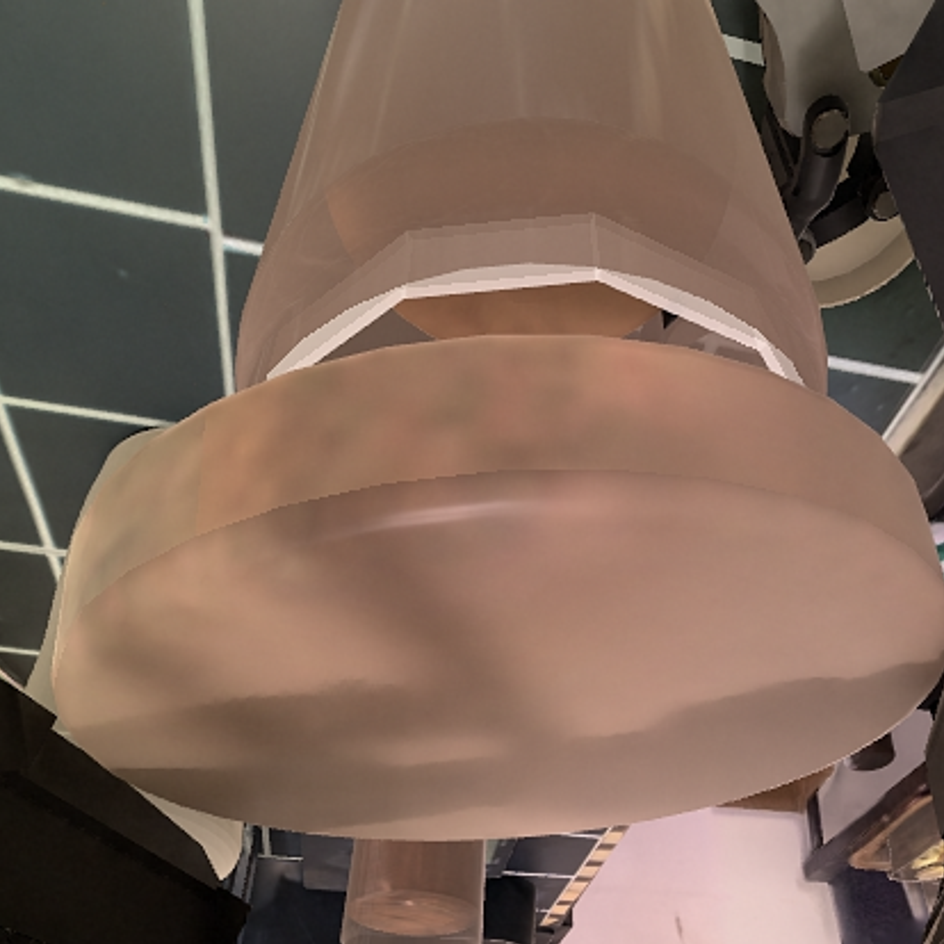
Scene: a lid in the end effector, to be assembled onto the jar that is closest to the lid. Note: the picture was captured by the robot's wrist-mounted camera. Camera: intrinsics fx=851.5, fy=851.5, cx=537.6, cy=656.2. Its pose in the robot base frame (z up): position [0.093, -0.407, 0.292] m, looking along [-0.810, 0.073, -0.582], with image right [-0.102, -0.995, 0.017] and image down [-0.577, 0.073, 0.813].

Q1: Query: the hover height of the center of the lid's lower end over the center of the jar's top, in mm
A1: 29.2
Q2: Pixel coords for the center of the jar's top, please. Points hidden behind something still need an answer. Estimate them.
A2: (538, 541)
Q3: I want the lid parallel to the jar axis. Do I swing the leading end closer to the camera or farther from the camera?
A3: Farther
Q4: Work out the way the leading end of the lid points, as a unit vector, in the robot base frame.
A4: [0.19, 0.04, -0.98]
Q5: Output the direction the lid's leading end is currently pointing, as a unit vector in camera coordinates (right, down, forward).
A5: [-0.08, -0.90, 0.42]
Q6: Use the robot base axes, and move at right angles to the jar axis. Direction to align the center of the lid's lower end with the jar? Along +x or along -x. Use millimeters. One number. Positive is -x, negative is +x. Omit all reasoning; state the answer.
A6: 15.3
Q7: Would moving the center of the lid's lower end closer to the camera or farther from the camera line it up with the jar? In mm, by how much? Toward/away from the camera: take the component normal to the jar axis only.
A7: 14.9 mm farther
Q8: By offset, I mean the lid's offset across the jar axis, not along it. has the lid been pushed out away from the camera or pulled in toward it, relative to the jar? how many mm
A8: pulled in toward the camera, 14.9 mm
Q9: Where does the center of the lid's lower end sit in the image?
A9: (508, 622)
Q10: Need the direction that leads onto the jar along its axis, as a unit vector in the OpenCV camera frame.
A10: [-0.02, -0.81, 0.58]
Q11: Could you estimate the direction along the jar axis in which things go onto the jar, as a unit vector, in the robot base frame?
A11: [0.00, 0.00, -1.00]
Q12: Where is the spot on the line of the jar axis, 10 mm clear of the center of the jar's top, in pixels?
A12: (539, 585)
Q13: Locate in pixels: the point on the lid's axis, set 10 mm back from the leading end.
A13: (513, 689)
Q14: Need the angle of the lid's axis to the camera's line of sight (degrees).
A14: 62
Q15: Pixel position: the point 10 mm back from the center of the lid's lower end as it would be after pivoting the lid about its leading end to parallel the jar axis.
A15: (508, 683)
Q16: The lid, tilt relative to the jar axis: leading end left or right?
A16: Left
